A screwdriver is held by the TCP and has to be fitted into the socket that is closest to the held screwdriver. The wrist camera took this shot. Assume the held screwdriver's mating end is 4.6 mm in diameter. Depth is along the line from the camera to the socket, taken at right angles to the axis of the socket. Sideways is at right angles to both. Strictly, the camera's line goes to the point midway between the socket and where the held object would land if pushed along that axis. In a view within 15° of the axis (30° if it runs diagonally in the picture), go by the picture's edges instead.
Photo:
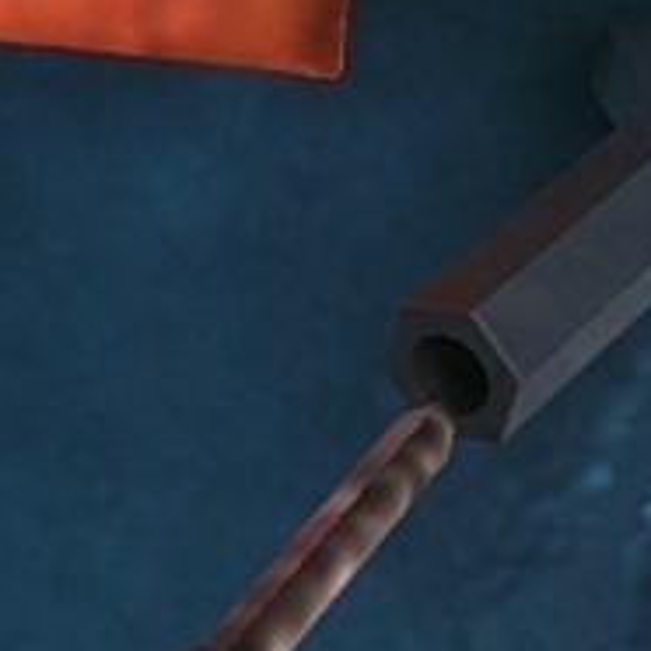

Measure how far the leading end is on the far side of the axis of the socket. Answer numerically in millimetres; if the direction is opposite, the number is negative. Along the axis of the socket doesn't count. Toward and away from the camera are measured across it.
-0.6

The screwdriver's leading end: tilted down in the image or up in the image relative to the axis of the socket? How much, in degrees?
Up, 5 deg

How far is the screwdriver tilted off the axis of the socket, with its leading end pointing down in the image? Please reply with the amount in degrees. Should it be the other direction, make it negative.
-5

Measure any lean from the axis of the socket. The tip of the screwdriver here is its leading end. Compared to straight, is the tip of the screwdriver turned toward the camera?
No

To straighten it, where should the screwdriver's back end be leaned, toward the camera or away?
It should be leaned away from the camera.

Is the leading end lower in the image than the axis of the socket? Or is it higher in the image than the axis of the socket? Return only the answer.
Lower

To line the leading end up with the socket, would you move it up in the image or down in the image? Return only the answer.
Up
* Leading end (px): [443, 413]
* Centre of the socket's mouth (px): [450, 375]
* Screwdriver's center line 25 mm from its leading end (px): [282, 605]
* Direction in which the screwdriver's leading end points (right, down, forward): [0.39, -0.57, 0.73]
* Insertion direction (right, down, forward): [0.52, -0.55, 0.66]
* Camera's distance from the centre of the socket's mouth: 18.3 cm
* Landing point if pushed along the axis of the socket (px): [469, 389]
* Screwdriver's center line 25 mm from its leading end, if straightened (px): [235, 597]
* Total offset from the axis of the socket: 1.8 mm
